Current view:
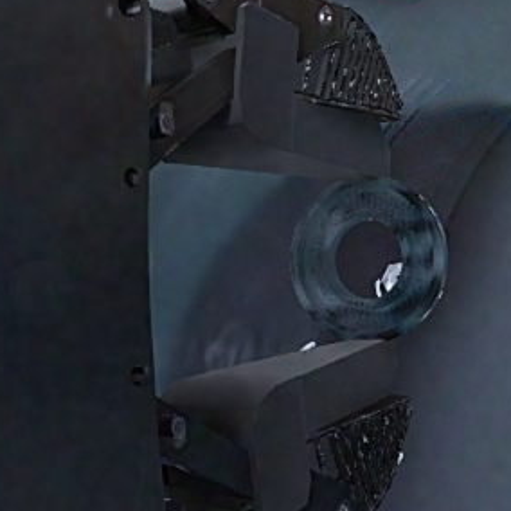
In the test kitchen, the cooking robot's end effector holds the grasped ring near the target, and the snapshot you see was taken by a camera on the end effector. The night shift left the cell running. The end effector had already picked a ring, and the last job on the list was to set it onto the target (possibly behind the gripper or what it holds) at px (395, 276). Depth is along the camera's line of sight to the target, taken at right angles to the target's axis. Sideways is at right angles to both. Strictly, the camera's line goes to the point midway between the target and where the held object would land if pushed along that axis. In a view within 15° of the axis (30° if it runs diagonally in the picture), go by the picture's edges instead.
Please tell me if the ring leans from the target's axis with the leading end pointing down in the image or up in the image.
up

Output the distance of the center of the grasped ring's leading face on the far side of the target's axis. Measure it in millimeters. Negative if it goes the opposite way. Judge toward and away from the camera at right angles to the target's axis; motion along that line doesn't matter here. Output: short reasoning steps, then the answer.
Leading end at (370, 259), target at (395, 276)
Gap along the axis ≈ 10.7 mm
Pushed straight on, it lands at (387, 272)
Its miss has a component of 9.2 px farther from the camera
Scale that way ≈ 2.7 px/mm
Offset = 9.2 / 2.7 = 3.4 mm
So: 3.4

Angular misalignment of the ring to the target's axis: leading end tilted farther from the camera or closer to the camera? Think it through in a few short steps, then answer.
Leading end at (370, 259)
10 mm back along its center line: (357, 259)
If it were straight, that would be at (354, 246)
The difference has a component of 9.0 px closer to the camera
At about 2.81 px/mm, that's 9.0 / 2.81 = 3.2 mm
Its back end leans asin(3.2 / 10) = 19° that way, so its leading end points farther from the camera
So: farther
